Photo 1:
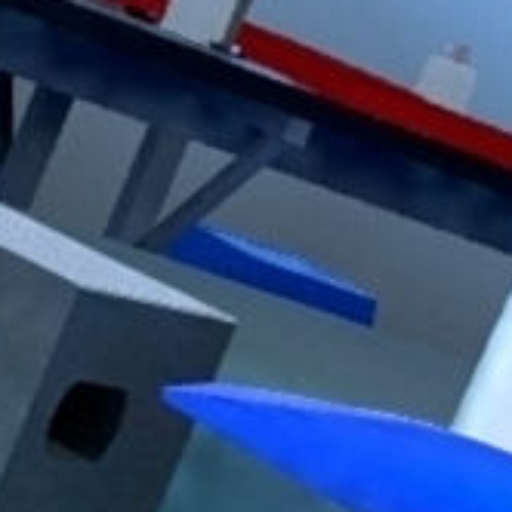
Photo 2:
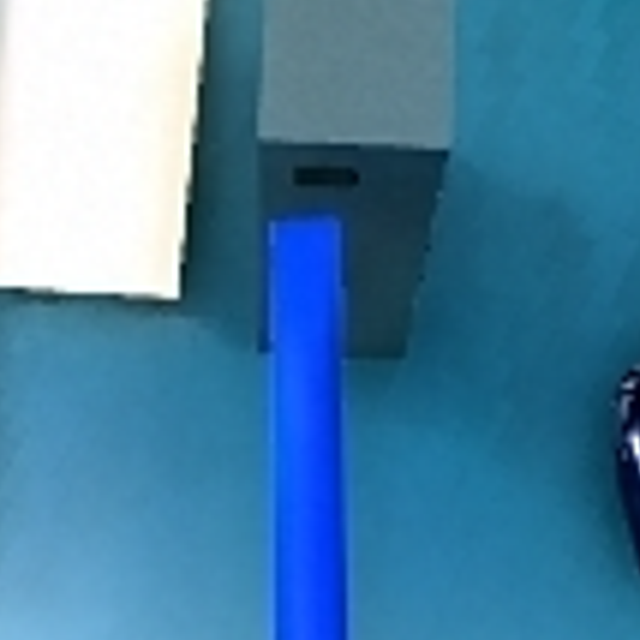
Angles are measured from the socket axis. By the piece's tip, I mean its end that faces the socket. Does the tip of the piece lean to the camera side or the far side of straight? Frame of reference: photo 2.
It leans to the far side, by 5°.

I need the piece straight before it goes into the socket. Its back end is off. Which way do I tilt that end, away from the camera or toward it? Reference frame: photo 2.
Away from the camera.

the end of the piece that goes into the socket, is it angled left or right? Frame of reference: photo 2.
left

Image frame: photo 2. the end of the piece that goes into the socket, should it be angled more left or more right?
right

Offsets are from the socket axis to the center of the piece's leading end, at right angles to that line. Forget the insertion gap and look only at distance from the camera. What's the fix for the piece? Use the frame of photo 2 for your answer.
Move it away from the camera.

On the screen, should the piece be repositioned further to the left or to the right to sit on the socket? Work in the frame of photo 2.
It should be repositioned further to the right.

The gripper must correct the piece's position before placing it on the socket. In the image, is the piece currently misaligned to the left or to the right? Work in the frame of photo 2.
To the left
